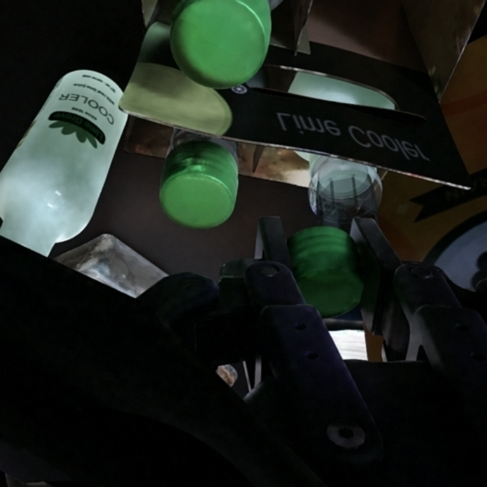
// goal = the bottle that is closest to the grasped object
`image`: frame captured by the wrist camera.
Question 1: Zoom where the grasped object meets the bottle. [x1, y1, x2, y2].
[200, 130, 440, 370]
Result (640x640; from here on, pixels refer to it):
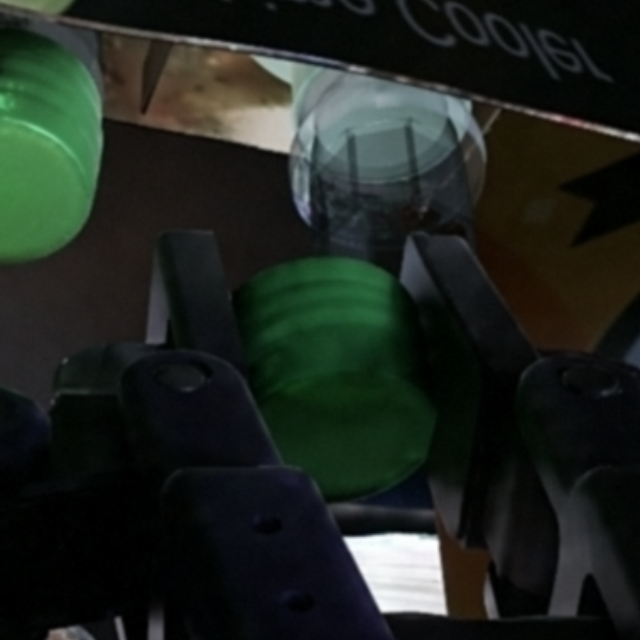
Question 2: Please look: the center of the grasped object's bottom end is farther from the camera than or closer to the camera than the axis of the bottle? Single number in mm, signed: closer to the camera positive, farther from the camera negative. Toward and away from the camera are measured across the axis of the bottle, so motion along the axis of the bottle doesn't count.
-1
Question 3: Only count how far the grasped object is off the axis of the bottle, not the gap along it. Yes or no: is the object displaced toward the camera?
No
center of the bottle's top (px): (396, 256)
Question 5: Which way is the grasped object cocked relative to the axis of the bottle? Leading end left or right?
left
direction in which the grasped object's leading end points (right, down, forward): [-0.03, -0.72, 0.70]
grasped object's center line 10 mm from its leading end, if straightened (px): (315, 392)
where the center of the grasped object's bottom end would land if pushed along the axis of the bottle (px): (309, 269)
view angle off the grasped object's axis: 48°
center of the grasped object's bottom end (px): (312, 328)
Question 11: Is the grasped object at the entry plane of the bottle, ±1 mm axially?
no
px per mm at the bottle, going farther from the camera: 5.8
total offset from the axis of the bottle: 11 mm
